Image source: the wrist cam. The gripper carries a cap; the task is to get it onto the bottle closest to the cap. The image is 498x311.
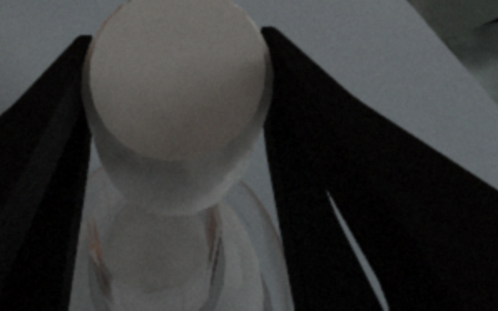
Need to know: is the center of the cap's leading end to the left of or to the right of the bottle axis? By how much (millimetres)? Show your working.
Lower end at (176, 120), bottle at (154, 218)
Gap along the axis ≈ 24.0 mm
Pushed straight on, it lands at (175, 169)
Its miss has a component of 22.4 px to the right
Scale that way ≈ 4.05 px/mm
Offset = 22.4 / 4.05 = 5.5 mm
So: right, 5.5 mm

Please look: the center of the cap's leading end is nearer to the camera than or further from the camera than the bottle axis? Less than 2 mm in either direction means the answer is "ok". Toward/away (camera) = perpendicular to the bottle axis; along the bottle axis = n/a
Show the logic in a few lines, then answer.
Lower end at (176, 120), bottle at (154, 218)
Gap along the axis ≈ 24.0 mm
Pushed straight on, it lands at (175, 169)
Its miss has a component of 48.5 px further from the camera
Scale that way ≈ 4.29 px/mm
Offset = 48.5 / 4.29 = 11.3 mm
So: further

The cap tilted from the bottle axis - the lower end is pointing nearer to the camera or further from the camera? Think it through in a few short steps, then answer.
Lower end at (176, 120)
20 mm back along its center line: (176, 85)
If it were straight, that would be at (176, 69)
The difference has a component of 15.2 px nearer to the camera
At about 4.44 px/mm, that's 15.2 / 4.44 = 3.4 mm
Its top leans asin(3.4 / 20) = 10° that way, so its lower end points further from the camera
So: further

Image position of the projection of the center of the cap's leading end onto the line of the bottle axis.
(151, 172)
